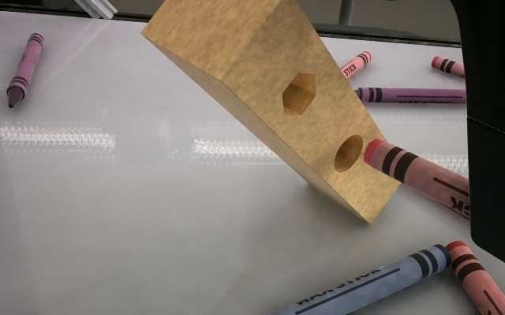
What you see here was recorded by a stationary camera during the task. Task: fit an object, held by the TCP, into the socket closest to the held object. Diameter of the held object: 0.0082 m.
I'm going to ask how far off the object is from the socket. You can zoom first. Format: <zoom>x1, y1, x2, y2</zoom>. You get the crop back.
<zoom>280, 70, 450, 240</zoom>
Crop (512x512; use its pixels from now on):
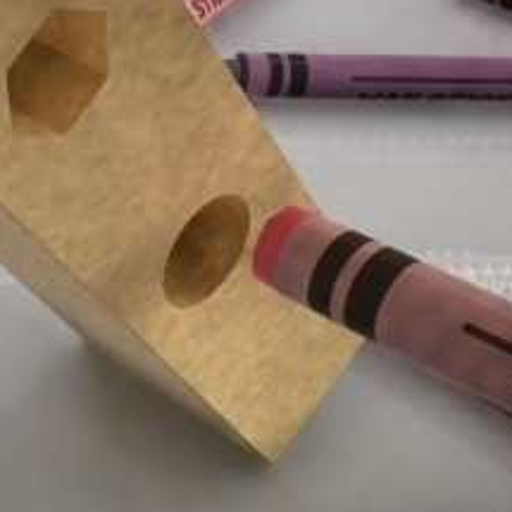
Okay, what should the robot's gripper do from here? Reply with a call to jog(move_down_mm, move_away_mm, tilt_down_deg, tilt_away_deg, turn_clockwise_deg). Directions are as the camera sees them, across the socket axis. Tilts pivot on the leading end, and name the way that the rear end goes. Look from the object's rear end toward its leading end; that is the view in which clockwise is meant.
jog(4.0, 2.3, 3, 1, 0)
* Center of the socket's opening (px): (207, 251)
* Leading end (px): (275, 242)
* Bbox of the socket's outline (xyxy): [163, 194, 249, 308]
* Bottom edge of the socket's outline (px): (174, 307)
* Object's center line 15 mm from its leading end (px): (414, 309)
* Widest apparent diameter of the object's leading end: 85 px
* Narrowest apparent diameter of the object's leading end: 42 px
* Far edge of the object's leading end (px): (293, 253)
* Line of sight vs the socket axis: 60.3°
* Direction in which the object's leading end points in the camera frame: [-0.64, -0.40, 0.65]
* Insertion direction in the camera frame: [-0.64, -0.45, 0.63]
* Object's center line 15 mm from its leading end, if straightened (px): (411, 318)
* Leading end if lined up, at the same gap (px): (263, 284)
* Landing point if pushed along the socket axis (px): (218, 210)
